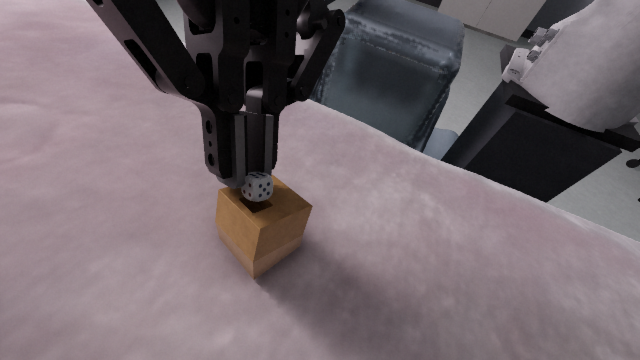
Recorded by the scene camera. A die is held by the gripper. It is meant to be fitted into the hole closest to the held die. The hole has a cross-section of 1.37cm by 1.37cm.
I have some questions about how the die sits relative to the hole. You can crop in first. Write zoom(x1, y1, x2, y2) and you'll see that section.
zoom(210, 150, 310, 250)
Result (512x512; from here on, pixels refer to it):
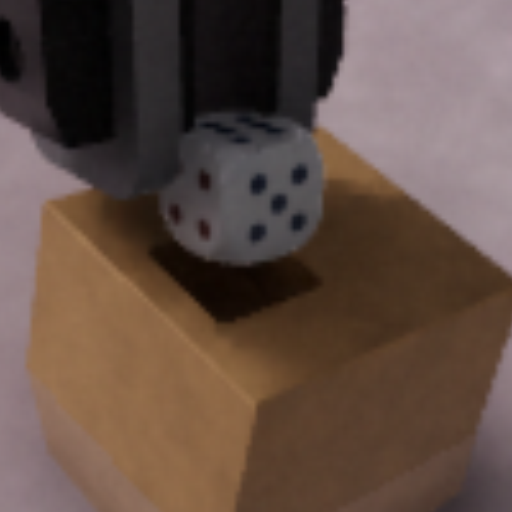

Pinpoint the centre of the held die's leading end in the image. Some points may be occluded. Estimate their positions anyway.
(241, 240)

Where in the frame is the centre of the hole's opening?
(236, 268)

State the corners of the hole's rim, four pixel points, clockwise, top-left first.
(143, 250), (248, 216), (326, 284), (222, 325)

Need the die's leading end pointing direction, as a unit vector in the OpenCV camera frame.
[-0.09, 0.94, 0.32]

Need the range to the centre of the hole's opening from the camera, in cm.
14.7 cm

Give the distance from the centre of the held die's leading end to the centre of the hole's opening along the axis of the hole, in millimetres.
3 mm

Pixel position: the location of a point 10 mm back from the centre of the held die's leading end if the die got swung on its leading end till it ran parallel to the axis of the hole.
(256, 162)

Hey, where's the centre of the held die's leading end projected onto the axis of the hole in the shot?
(241, 241)

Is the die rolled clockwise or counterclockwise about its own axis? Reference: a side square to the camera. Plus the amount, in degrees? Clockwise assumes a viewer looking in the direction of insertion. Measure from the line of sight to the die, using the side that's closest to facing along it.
counterclockwise, 35.3°

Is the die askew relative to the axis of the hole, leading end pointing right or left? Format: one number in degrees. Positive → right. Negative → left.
9.2

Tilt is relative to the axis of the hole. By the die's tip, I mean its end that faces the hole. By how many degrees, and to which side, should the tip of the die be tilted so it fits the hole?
9.2° to the left

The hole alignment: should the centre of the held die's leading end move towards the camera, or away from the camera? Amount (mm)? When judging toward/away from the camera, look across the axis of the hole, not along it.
0 mm

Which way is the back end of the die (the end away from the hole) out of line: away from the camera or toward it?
Away from the camera

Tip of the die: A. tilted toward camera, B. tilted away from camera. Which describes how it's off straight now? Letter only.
A
